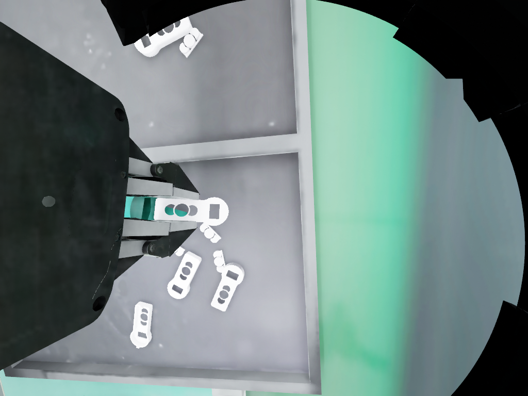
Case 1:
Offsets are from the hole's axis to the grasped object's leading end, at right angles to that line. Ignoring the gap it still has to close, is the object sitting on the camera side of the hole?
No
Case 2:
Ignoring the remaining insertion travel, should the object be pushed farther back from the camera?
No.
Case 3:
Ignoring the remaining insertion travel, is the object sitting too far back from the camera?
Yes.
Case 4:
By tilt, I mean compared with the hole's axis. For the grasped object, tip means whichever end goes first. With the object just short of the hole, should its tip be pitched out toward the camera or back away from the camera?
Back away from the camera
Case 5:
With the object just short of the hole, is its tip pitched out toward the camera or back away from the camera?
Out toward the camera
